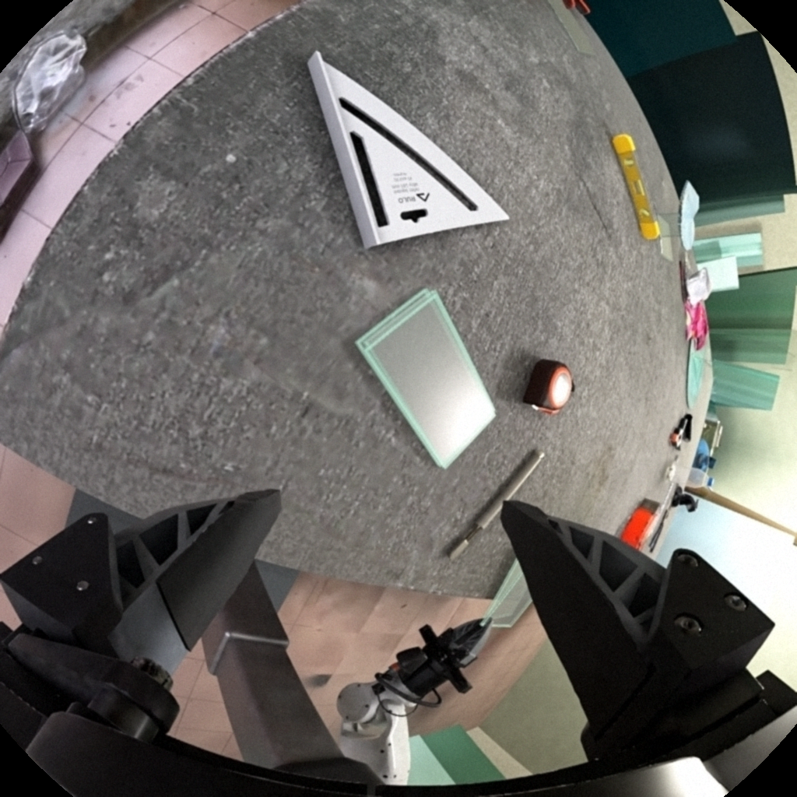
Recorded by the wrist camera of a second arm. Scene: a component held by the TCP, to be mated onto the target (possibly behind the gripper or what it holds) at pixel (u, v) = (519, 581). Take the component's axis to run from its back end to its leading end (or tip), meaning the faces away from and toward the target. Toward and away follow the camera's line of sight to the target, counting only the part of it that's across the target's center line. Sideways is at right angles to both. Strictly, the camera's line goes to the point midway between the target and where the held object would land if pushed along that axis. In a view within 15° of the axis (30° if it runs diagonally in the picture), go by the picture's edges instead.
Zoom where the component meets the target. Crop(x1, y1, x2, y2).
crop(440, 500, 600, 660)
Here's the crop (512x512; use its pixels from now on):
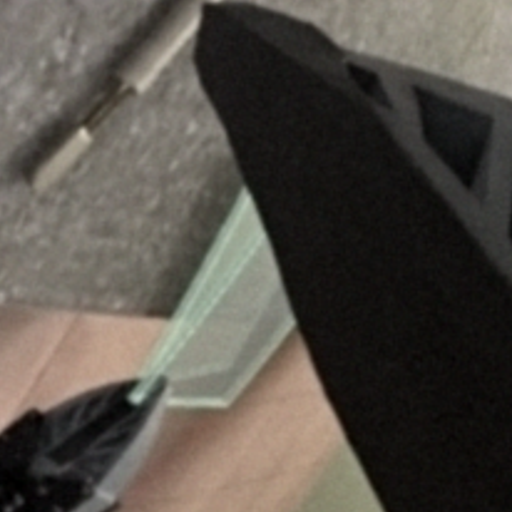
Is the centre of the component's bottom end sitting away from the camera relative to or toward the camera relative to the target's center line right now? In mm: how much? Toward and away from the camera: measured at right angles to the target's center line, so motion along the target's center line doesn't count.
Can't tell exactly from this view: somewhere between 14.0 mm toward and 0.0 mm. I'd look again from closer, or from another side.
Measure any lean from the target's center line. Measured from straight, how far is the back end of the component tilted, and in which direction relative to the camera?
5°, toward the camera
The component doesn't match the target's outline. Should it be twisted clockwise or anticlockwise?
anticlockwise
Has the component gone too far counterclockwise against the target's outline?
No
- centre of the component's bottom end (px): (263, 292)
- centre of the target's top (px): (253, 262)
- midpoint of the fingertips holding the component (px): (165, 389)
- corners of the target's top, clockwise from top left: (281, 129), (354, 139), (226, 372), (139, 387)
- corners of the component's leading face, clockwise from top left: (307, 158), (390, 181), (223, 401), (123, 401)
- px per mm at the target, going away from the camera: 0.8
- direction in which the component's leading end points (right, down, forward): [-0.39, -0.25, 0.89]
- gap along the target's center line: 17.6 mm
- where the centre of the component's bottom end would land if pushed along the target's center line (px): (238, 276)
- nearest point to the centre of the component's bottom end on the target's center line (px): (278, 278)
